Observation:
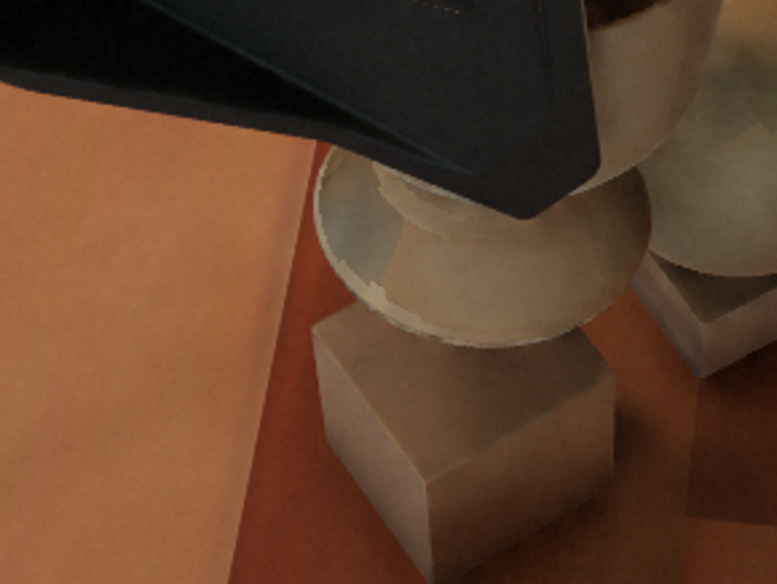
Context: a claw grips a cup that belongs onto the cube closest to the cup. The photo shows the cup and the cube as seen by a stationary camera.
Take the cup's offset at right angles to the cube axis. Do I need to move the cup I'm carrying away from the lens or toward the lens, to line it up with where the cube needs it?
I need to move it toward the lens.
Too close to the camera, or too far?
Too far.
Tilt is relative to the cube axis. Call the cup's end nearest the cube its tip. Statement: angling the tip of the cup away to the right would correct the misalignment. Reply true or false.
true
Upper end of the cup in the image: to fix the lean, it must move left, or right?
left
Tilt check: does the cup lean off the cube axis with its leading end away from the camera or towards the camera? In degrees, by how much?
towards, 5°
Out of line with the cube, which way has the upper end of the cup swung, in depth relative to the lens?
Away from the lens
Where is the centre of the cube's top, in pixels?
(461, 348)
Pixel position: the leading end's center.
(481, 219)
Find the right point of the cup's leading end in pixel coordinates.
(647, 220)
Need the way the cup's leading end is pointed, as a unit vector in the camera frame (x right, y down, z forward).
[-0.07, 0.65, 0.76]
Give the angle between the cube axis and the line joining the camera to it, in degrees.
31°
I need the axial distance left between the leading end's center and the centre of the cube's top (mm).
23.5 mm
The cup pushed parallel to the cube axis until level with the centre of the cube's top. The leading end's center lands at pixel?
(486, 320)
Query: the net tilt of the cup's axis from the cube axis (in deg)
8°
